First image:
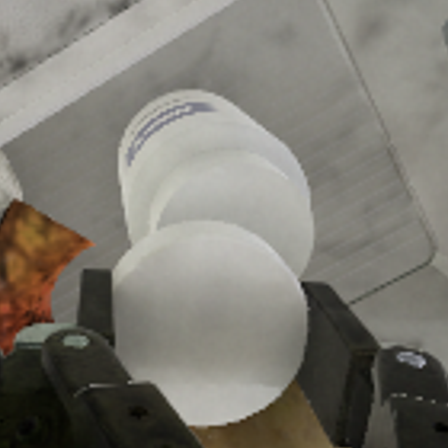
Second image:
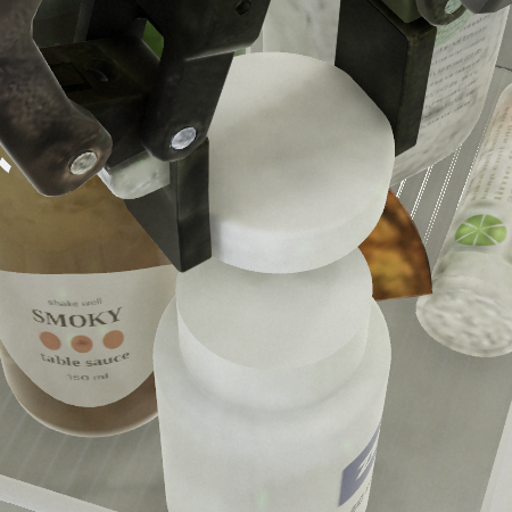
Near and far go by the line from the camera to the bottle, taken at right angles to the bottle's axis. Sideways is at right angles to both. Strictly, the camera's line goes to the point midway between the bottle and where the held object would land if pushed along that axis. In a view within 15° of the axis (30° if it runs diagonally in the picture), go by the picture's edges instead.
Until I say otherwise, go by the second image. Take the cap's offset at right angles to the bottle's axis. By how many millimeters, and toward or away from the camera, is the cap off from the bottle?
17 mm away from the camera.
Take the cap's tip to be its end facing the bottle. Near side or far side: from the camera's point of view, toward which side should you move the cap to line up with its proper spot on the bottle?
Near side
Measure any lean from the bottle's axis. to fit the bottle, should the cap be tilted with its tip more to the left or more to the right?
right
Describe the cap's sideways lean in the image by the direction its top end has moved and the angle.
Right, 3°
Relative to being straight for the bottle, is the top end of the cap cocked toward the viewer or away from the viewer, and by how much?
Toward the viewer, 3°
